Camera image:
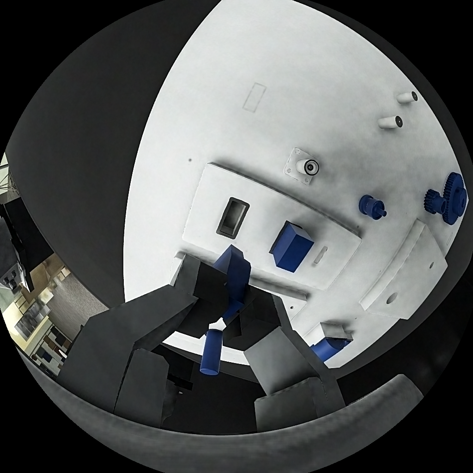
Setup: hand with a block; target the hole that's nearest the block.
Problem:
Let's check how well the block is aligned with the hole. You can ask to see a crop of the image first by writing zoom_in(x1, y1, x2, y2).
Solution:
zoom_in(180, 180, 290, 290)
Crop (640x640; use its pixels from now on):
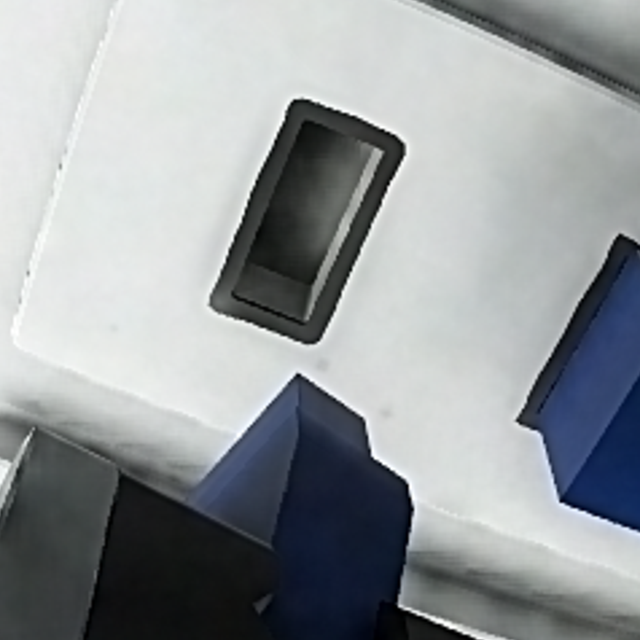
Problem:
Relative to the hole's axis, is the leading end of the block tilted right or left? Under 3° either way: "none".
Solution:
left
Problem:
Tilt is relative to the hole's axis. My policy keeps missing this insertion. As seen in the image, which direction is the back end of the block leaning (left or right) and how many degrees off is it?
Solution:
Right, 6 degrees
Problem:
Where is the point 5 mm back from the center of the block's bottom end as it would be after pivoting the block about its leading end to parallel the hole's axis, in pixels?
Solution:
(248, 517)
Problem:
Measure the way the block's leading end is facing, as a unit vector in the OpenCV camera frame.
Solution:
[-0.06, -0.41, 0.91]
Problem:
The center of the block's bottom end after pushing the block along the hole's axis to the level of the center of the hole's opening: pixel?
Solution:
(286, 323)
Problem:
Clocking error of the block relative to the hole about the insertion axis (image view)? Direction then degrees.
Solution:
CW 17 deg
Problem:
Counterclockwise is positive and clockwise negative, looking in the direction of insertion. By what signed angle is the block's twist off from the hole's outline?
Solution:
-17°
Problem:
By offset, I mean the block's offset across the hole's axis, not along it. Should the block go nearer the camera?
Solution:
Yes
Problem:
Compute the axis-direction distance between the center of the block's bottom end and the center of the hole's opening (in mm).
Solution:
28.9 mm
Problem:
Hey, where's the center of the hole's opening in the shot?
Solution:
(305, 225)
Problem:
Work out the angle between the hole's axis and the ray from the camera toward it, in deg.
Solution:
20°
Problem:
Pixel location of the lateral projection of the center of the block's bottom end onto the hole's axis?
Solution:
(279, 357)
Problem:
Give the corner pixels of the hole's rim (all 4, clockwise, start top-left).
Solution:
(303, 116), (386, 150), (306, 327), (229, 296)
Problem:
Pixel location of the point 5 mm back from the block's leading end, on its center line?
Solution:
(255, 516)
